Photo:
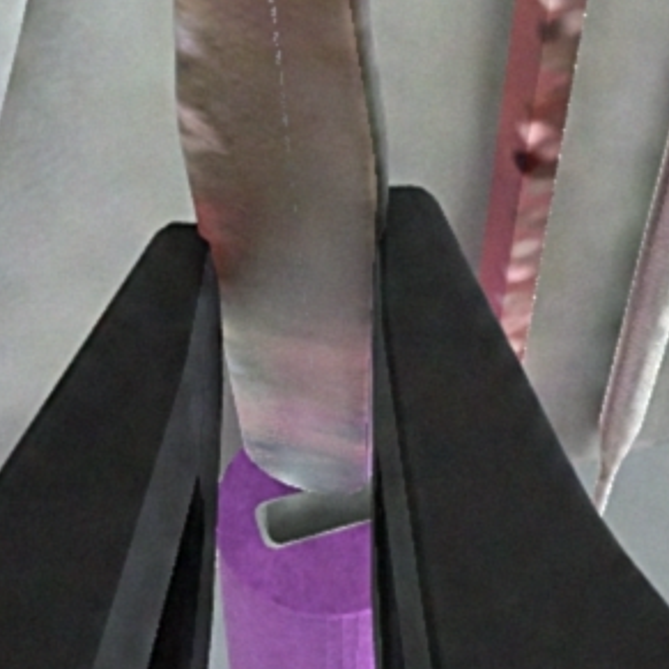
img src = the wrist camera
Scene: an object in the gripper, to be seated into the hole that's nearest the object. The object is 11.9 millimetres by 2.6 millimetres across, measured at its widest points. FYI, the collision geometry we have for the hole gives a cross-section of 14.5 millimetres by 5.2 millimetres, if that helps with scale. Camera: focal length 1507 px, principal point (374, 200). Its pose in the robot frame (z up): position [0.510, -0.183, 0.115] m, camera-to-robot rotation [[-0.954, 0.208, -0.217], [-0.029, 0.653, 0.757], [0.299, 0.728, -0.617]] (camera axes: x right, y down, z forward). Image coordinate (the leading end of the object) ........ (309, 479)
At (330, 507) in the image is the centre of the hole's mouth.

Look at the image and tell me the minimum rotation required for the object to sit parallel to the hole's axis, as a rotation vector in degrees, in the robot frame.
[17, 0, -6]

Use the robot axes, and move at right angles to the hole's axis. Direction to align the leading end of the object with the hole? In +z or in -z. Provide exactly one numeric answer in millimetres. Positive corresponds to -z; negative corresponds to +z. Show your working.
Move right ≈ 2.1 mm, along [-0.96, 0.00, 0.28]
Move away from the camera ≈ 4.1 mm, along [-0.28, 0.00, -0.96]
z: 2.1 × 0.28 + 4.1 × -0.96 = -3.3 mm
Answer: 3.3

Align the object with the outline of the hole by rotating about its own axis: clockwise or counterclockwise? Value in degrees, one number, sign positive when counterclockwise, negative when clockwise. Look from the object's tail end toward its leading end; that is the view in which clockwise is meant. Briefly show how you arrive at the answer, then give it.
Across its leading end, its midline runs from (279, 470) to (340, 487)
Matched to the hole, that would run from (279, 489) to (339, 469)
So it's rolled about 34° clockwise
Answer: 34

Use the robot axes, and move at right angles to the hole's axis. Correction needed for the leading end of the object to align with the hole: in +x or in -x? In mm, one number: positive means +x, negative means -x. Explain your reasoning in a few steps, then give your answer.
Move right ≈ 2.1 mm, along [-0.96, 0.00, 0.28]
Move away from the camera ≈ 4.1 mm, along [-0.28, 0.00, -0.96]
x: 2.1 × -0.96 + 4.1 × -0.28 = -3.2 mm
Answer: -3.2

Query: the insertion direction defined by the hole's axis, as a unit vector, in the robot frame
[0.00, 1.00, 0.00]

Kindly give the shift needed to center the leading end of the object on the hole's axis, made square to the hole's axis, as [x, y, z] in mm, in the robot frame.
[-3.2, 0.0, -3.3]

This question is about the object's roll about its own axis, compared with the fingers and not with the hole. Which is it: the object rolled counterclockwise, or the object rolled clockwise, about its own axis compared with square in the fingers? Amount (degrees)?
15° clockwise

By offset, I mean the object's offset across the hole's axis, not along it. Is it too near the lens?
Yes

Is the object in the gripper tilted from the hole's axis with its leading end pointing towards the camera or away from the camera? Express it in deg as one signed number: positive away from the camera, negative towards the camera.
18

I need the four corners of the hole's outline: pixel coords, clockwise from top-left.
(258, 505), (386, 470), (401, 510), (271, 547)

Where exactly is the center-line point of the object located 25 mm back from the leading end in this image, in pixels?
(305, 415)

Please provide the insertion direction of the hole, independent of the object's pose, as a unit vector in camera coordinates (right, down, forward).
[-0.03, 0.65, 0.76]

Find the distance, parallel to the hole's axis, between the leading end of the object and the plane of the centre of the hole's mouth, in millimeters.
12.9 mm

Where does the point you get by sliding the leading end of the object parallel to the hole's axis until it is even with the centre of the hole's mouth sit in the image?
(310, 542)

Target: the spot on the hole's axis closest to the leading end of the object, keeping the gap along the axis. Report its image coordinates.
(331, 443)
